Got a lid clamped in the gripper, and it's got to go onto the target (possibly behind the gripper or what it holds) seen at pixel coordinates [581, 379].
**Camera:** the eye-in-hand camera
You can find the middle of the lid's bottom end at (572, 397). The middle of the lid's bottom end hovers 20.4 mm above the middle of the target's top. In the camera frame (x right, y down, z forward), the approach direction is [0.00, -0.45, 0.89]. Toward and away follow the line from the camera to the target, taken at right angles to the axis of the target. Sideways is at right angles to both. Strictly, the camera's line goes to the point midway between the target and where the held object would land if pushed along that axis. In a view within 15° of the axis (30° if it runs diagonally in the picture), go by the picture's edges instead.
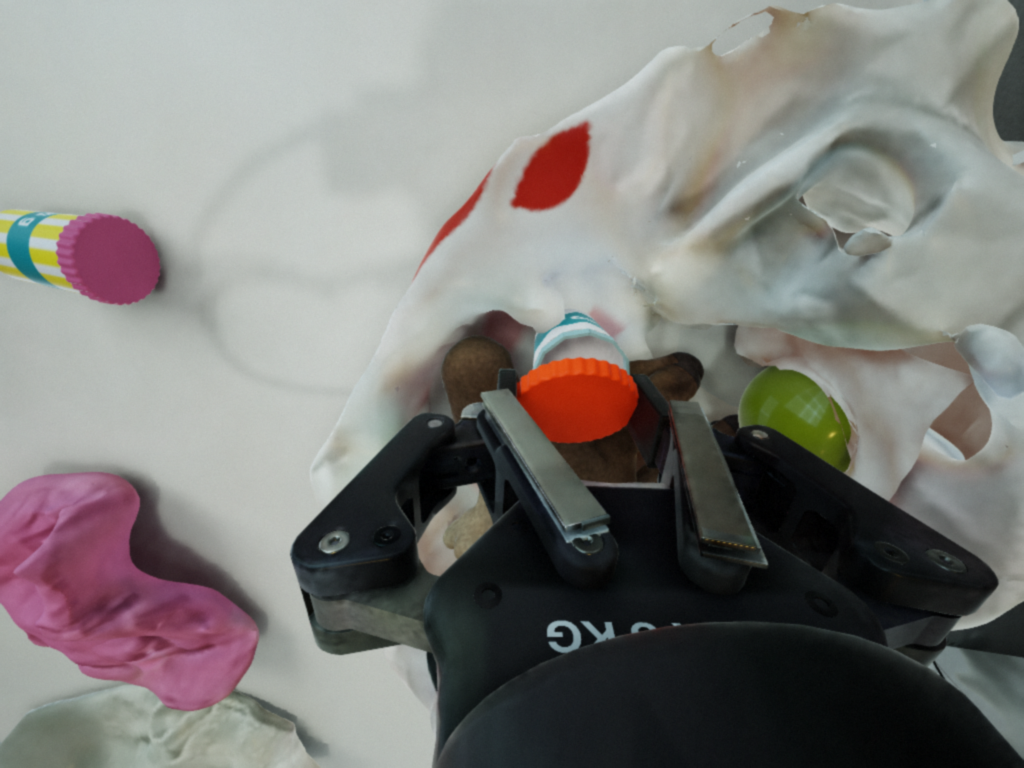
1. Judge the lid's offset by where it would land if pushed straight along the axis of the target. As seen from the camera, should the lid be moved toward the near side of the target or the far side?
far
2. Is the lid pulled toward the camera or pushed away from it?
pulled
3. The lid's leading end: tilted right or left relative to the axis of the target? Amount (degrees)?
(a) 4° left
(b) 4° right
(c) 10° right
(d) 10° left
c
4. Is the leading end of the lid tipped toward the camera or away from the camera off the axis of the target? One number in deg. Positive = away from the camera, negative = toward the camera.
-24
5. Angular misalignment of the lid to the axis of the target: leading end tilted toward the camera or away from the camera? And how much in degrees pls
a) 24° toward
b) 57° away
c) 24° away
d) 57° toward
a
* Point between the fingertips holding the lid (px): (570, 389)
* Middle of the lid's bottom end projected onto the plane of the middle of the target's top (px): (566, 376)
